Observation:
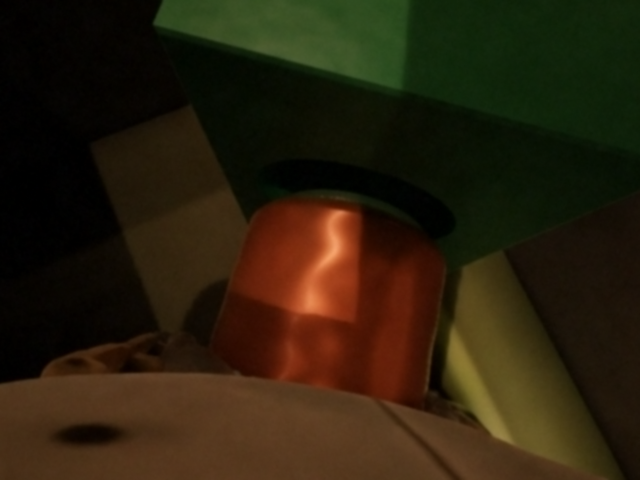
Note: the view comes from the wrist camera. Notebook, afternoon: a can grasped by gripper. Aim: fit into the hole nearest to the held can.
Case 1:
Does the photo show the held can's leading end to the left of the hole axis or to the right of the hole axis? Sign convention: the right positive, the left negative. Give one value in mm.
0.8
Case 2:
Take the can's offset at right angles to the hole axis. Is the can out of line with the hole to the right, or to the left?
right
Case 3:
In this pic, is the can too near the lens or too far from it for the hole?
Too far
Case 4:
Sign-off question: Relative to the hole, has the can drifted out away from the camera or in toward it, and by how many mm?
Out away from the camera, 3.0 mm
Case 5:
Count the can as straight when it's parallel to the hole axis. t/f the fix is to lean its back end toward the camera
false
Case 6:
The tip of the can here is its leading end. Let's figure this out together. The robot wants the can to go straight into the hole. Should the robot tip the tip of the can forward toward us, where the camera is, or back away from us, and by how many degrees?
Forward toward us, 5 degrees.
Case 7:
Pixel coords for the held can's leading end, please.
(351, 222)
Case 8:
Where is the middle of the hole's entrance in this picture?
(353, 207)
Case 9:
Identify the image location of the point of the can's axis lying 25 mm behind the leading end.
(334, 293)
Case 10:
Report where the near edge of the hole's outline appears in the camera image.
(363, 167)
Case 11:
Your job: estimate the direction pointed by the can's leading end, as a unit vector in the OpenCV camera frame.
[0.25, -0.92, 0.31]
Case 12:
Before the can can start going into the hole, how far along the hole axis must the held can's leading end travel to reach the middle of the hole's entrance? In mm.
4.4 mm
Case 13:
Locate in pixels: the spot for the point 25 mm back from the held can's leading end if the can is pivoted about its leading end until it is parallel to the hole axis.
(333, 294)
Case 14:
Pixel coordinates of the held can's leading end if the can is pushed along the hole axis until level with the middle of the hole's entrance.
(354, 211)
